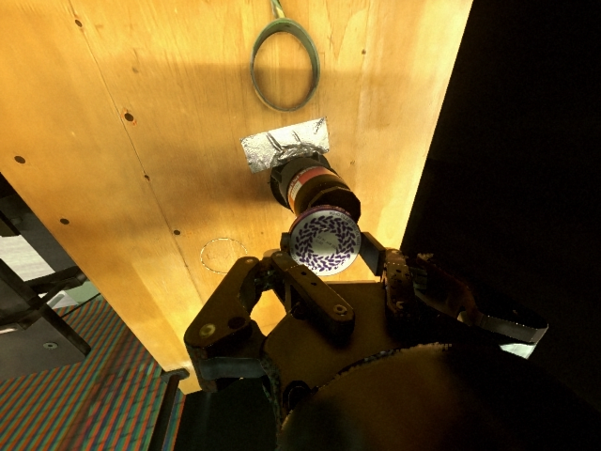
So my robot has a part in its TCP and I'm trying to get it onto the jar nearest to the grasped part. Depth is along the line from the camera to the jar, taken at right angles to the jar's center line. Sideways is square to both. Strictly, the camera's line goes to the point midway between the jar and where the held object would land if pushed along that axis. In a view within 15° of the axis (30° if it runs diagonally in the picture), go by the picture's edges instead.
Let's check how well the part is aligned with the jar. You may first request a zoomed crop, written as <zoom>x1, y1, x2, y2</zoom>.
<zoom>220, 180, 370, 330</zoom>
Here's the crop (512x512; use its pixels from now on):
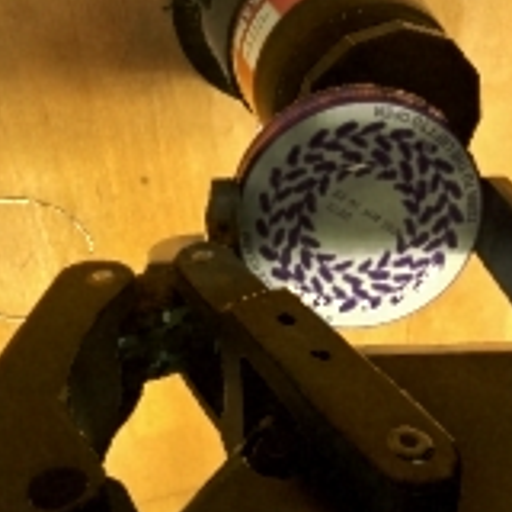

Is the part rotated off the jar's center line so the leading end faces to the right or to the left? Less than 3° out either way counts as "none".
none

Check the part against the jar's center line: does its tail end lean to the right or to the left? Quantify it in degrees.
2° left

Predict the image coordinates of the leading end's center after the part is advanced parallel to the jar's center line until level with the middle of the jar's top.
(324, 160)

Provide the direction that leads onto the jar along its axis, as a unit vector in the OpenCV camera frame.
[-0.24, -0.48, 0.85]

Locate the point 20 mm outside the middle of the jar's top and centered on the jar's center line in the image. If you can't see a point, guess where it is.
(420, 157)

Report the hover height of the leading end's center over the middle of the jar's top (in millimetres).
25.6

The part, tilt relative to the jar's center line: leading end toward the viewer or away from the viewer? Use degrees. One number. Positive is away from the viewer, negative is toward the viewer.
14

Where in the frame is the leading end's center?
(353, 206)

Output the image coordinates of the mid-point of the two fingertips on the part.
(352, 201)

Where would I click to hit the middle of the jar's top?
(392, 125)

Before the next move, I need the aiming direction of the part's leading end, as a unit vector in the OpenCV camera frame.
[-0.07, -0.33, 0.94]
